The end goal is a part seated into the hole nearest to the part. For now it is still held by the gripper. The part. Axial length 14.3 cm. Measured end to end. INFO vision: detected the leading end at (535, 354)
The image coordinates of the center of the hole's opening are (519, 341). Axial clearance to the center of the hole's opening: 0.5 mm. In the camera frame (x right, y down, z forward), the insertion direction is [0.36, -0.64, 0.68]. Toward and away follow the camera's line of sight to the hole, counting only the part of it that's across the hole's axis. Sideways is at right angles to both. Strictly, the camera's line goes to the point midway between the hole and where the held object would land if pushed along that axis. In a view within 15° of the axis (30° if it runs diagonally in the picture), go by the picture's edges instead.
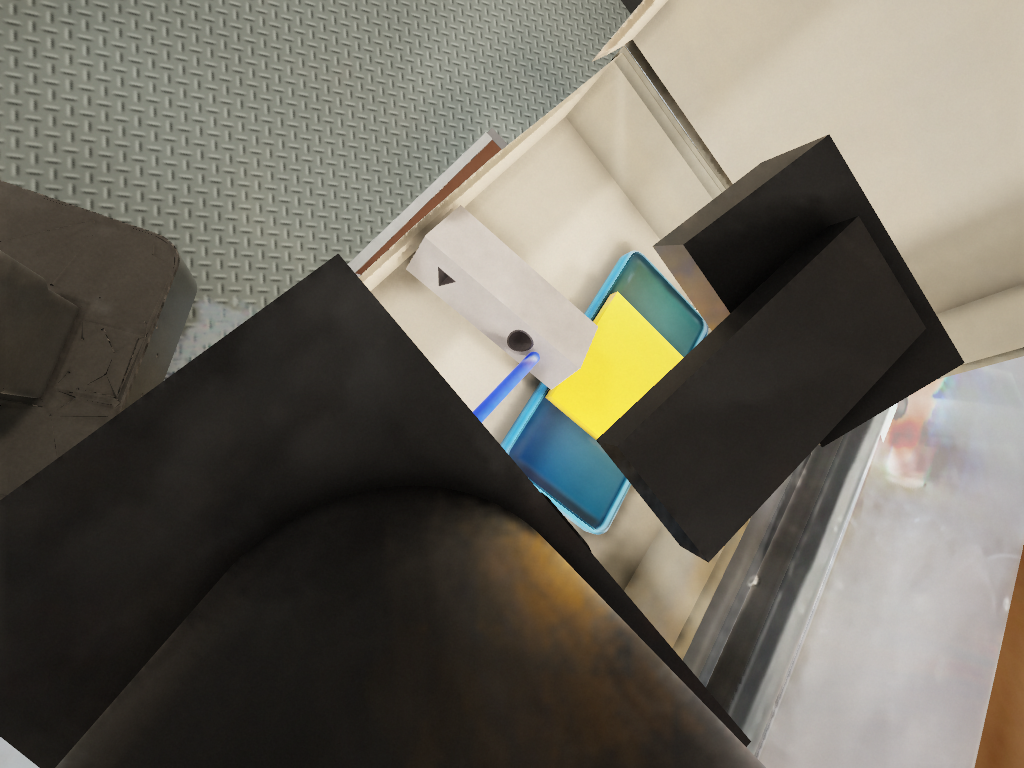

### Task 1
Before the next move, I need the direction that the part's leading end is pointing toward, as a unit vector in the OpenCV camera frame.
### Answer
[0.54, -0.58, 0.61]
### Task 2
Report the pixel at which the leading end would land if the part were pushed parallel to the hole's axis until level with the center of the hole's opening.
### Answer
(535, 354)
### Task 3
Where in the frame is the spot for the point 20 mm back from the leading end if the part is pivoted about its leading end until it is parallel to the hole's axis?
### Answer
(520, 381)
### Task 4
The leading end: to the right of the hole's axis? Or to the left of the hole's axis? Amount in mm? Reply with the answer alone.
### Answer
9.6 mm right
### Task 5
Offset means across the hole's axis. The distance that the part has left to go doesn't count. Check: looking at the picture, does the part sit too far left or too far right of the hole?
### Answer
Too far right
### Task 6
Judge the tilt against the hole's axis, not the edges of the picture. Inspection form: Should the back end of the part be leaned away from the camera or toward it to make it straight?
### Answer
The back end should be leaned 4.5° toward the camera.
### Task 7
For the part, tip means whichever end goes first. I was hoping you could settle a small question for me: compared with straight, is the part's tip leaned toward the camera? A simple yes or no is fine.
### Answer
Yes
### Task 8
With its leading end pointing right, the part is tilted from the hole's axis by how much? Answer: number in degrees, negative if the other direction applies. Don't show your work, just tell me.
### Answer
10.6
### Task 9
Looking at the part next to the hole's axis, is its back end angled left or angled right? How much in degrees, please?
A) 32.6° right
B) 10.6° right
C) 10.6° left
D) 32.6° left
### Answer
C
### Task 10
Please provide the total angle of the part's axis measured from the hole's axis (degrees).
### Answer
11.5
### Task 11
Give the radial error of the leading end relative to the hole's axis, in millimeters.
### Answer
9.8
